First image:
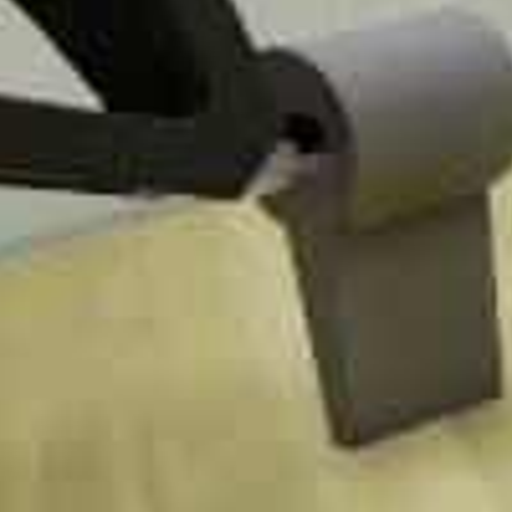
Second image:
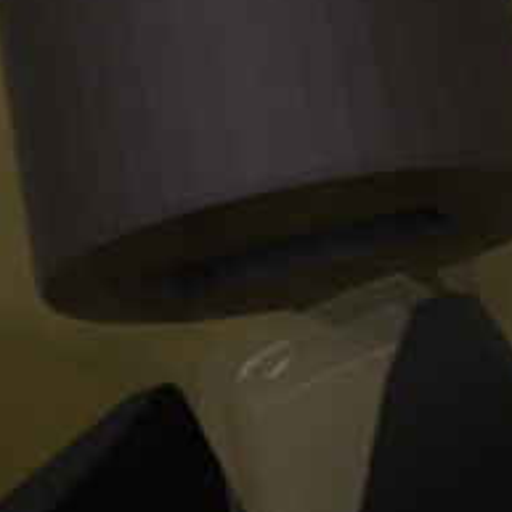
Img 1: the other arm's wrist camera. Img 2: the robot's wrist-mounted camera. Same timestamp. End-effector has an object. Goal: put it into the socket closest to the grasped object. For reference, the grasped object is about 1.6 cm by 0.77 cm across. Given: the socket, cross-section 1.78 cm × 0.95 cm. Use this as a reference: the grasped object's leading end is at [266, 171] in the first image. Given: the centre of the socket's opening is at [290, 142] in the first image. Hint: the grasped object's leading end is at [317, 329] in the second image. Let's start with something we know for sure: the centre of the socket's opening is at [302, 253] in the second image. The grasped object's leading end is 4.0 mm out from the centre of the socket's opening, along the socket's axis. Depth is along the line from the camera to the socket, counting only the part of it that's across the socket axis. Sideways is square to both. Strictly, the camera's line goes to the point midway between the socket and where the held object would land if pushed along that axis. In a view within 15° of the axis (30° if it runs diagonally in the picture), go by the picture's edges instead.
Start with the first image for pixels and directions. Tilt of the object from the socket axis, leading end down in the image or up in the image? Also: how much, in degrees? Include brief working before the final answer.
Leading end at [266, 171]
10 mm back along its center line: [207, 174]
If it were straight, that would be at [204, 191]
The difference has a component of 14.9 px up in the image
At about 6.26 px/mm, that's 14.9 / 6.26 = 2.4 mm
Its back end leans asin(2.4 / 10) = 14° that way, so its leading end points down in the image
Final answer: Down, 14°
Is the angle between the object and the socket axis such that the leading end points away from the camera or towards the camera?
Away
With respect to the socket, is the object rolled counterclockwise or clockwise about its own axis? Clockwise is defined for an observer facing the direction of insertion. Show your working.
Across its leading end, its midline runs from [264, 148] to [268, 194]
Matched to the socket, that would run from [268, 147] to [264, 195]
So it's rolled about 15° counterclockwise
Final answer: Counterclockwise
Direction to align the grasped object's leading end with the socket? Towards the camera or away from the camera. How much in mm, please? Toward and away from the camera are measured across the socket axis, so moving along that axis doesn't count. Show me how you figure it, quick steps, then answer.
The first image: leading end at [266, 171], socket at [290, 142]
The second image: leading end at [317, 329], socket at [302, 253]
Let g be the gap along the axis, d the offset away from the first image's camera, and s the offset downward in the first image
s ≈ 3.3 mm
In the first image it looks 4.3 mm out along the axis: 0.86 g + 0.51 d = 4.3
In the second image it looks 0.0 mm across the axis (right is positive): -0.9 d + 0.43 s = 0.0
Solving: g = 4.1 mm, d = 1.6 mm
Final answer: Towards, 1.6 mm
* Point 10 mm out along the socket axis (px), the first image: [228, 161]
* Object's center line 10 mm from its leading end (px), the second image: [352, 478]
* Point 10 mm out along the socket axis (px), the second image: [336, 416]
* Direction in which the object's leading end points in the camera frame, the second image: [-0.19, -0.81, 0.55]
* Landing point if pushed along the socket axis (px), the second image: [305, 267]
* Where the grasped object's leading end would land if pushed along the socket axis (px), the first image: [290, 163]
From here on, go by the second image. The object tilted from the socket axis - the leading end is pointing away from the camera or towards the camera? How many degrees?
Away, 16°
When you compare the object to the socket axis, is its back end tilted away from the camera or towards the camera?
Towards
